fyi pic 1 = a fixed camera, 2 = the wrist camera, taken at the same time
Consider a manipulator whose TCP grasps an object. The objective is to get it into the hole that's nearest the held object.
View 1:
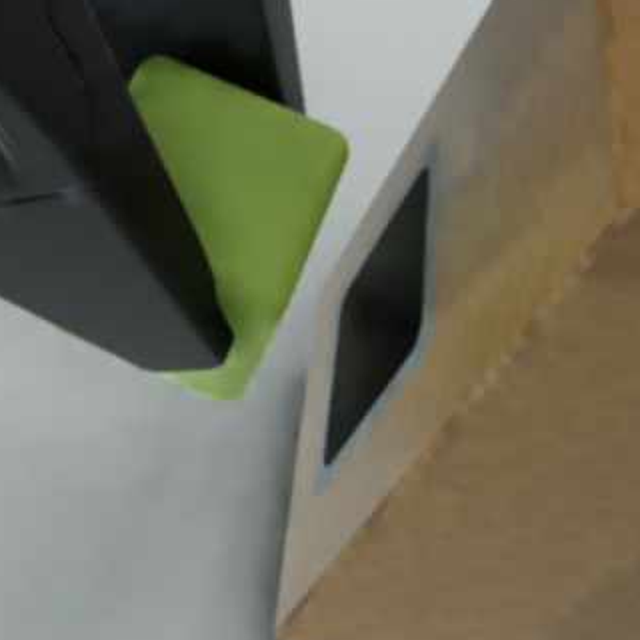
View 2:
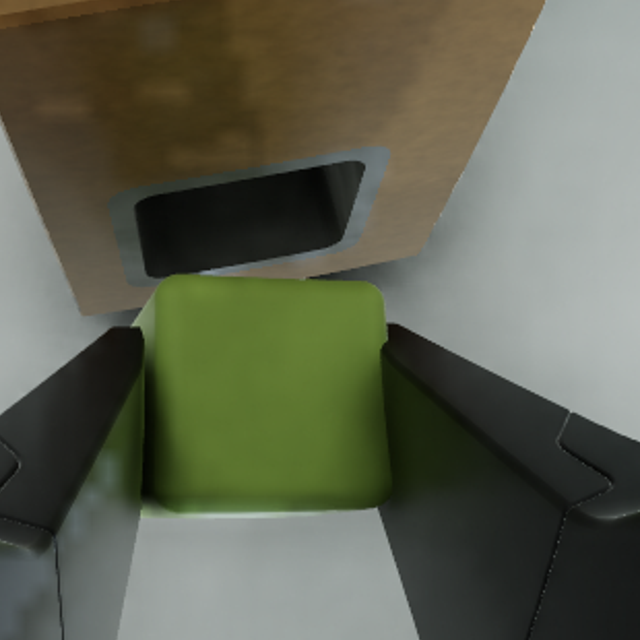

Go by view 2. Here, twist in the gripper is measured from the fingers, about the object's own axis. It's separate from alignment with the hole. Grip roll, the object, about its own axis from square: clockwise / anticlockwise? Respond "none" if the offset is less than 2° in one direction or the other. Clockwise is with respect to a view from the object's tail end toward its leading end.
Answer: clockwise
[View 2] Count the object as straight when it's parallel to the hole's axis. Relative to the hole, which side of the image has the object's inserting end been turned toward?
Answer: Right
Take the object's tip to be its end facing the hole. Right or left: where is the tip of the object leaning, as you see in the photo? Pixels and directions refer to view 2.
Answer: right
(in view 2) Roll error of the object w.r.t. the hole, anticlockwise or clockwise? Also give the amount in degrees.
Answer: 12.8° clockwise
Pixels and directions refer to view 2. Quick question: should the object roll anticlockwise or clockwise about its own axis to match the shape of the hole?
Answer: anticlockwise
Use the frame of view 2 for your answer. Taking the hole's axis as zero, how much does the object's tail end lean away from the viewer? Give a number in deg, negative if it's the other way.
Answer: 2.4
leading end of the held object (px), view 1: [296, 276]
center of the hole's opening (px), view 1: [375, 316]
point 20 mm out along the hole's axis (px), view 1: [213, 261]
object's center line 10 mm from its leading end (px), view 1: [218, 242]
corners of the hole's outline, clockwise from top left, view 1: [430, 156], [421, 339], [321, 476], [341, 298]
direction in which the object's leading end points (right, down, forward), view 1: [0.92, 0.39, -0.04]
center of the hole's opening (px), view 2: [248, 225]
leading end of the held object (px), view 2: [247, 302]
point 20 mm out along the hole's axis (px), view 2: [280, 375]
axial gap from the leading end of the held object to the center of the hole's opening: 10.0 mm
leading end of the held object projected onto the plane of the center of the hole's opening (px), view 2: [232, 229]
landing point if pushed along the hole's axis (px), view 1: [376, 303]
